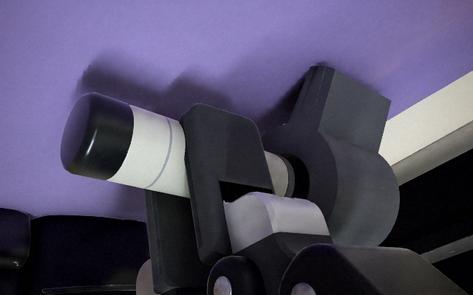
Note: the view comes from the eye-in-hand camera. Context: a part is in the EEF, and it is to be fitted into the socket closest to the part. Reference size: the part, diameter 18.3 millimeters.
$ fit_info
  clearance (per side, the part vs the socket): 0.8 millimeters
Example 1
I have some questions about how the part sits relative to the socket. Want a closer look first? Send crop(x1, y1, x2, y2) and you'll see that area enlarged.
crop(100, 5, 390, 295)
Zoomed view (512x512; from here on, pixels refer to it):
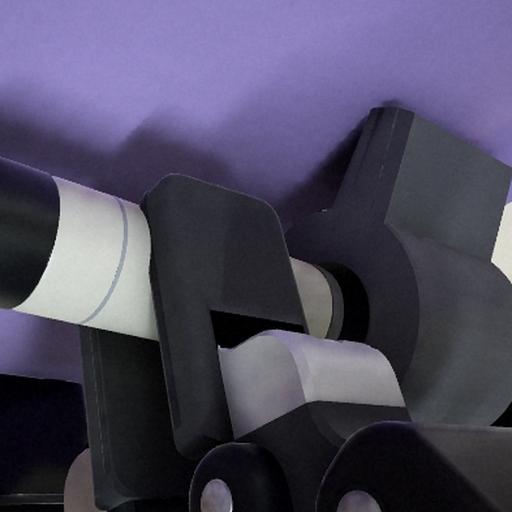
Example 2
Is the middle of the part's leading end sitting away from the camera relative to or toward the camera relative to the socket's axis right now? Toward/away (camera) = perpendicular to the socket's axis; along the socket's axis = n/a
Away
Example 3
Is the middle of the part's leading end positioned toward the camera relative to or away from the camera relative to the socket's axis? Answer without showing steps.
Away
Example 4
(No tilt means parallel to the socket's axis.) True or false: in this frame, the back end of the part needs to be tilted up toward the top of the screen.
False
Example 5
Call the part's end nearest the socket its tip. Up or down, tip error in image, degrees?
Down 3°
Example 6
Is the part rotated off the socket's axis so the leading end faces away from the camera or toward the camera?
Toward
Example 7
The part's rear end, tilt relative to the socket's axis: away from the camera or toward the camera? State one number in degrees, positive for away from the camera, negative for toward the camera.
3
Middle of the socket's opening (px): (322, 319)
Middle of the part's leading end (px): (305, 317)
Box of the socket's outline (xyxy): [280, 261, 369, 378]
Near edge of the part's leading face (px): (344, 325)
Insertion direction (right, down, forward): [0.73, 0.20, 0.65]
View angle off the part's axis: 46°
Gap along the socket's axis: 1.3 mm
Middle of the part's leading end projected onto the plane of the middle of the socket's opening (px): (310, 318)
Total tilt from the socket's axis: 4°
